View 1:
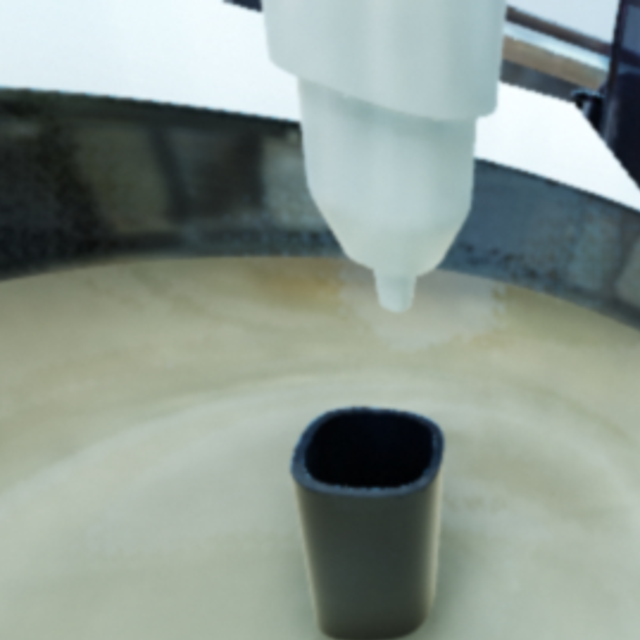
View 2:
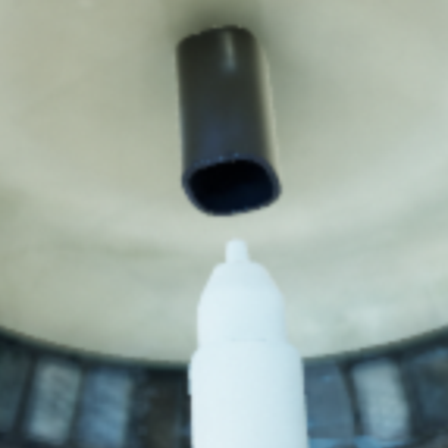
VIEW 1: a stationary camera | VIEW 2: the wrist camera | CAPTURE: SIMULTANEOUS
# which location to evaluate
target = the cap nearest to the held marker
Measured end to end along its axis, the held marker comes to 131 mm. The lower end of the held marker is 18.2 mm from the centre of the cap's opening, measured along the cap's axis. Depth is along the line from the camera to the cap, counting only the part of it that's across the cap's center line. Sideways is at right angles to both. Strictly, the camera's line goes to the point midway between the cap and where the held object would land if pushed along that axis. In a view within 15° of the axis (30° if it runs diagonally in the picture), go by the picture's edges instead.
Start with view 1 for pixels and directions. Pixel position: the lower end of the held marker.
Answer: (396, 309)
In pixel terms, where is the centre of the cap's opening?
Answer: (373, 448)
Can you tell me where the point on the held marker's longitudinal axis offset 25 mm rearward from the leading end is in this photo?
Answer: (393, 87)
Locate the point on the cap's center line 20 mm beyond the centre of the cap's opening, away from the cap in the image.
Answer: (368, 321)
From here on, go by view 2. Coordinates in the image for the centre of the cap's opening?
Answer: (231, 186)
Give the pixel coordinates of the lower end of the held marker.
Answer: (236, 242)
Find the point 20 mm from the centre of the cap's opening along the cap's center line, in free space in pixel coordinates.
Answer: (239, 273)
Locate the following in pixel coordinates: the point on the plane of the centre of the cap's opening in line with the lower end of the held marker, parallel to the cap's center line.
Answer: (229, 163)
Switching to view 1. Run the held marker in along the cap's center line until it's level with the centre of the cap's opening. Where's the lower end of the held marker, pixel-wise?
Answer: (395, 418)
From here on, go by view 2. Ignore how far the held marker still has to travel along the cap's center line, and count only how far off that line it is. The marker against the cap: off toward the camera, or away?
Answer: toward the camera
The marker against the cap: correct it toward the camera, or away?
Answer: away
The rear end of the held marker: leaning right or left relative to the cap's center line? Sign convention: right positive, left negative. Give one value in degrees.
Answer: 0
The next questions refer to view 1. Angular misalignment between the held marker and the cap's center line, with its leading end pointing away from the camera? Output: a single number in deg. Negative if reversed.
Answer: 1
